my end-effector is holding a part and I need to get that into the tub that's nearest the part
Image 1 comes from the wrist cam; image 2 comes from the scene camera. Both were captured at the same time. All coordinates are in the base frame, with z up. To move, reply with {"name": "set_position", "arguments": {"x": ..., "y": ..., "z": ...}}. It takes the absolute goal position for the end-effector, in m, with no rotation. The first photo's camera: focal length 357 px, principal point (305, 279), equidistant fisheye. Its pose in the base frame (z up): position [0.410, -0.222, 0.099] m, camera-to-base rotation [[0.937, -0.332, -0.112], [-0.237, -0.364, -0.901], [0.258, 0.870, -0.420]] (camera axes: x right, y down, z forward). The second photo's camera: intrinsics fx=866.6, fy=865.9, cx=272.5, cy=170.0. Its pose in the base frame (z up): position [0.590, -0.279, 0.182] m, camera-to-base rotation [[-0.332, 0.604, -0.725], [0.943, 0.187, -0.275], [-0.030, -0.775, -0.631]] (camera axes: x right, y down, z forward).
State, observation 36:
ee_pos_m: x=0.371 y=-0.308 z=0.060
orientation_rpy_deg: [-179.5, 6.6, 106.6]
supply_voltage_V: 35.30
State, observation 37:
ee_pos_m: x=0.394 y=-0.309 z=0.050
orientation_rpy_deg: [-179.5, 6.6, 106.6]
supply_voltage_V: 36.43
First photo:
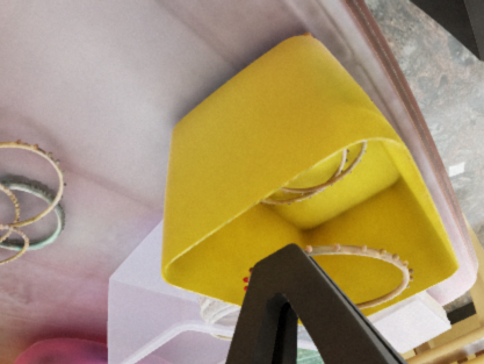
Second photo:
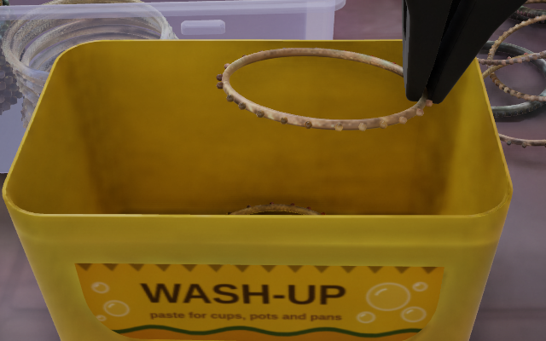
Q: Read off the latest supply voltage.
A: 36.43 V

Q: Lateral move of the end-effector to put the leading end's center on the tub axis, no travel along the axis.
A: {"name": "set_position", "arguments": {"x": 0.401, "y": -0.325, "z": 0.050}}
